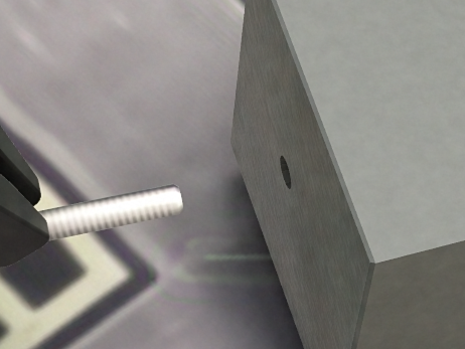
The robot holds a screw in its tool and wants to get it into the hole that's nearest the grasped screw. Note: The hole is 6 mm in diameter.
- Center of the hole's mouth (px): (285, 172)
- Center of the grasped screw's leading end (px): (180, 198)
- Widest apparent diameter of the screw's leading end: 31 px
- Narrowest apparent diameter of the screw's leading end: 1 px
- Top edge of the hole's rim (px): (281, 155)
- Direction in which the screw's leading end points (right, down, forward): [0.98, -0.20, 0.02]
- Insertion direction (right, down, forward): [0.96, -0.24, 0.14]
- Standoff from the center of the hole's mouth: 18.5 mm
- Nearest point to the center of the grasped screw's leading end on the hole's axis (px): (184, 197)
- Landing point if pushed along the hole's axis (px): (281, 172)

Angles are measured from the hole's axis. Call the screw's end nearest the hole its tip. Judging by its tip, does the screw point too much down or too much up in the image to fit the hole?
down

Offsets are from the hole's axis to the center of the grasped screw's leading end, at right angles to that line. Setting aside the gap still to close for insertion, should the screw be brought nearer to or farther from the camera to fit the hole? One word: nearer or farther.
nearer

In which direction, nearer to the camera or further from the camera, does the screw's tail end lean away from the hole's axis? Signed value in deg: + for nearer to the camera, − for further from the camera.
-7

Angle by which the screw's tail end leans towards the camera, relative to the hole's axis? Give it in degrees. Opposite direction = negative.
-7
